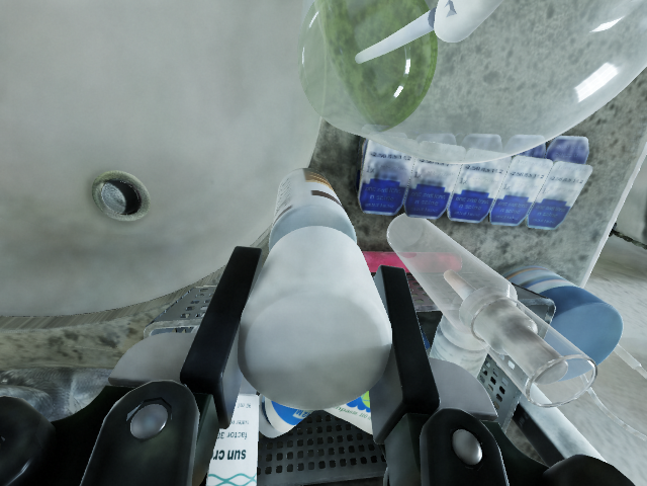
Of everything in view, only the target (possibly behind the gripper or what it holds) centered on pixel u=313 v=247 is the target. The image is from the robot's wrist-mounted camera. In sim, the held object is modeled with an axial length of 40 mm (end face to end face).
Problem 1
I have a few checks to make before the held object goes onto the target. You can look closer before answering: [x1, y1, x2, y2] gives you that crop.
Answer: [130, 150, 420, 440]
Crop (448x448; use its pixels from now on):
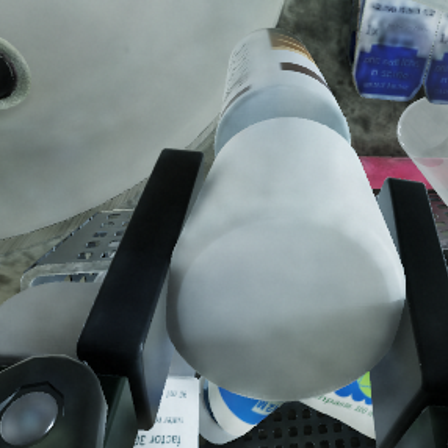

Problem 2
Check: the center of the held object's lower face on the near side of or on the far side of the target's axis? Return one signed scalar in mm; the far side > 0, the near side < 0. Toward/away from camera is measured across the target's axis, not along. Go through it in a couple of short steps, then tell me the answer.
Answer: Leading end at [286, 191], target at [283, 150]
Gap along the axis ≈ 17.1 mm
Pushed straight on, it lands at [281, 157]
Its miss has a component of 7.4 px to the far side
Scale that way ≈ 3.54 px/mm
Offset = 7.4 / 3.54 = 2.1 mm
Answer: +2.1

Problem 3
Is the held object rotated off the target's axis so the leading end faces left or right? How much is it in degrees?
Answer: Right, 4 degrees

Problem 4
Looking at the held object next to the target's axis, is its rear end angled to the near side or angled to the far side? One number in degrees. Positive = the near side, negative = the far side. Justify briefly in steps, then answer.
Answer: If it were straight, the held object would be seen about 31° from end-on
It's seen about 24° from end-on
Its rear end leans 31 - 24 = 7° to the near side, so its leading end points to the far side
Answer: +7

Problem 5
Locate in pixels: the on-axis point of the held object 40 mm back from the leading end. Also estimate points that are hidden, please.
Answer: [284, 314]

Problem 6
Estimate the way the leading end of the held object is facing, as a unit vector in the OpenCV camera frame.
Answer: [-0.02, -0.31, 0.95]

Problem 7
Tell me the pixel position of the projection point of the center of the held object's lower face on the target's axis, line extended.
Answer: [288, 183]
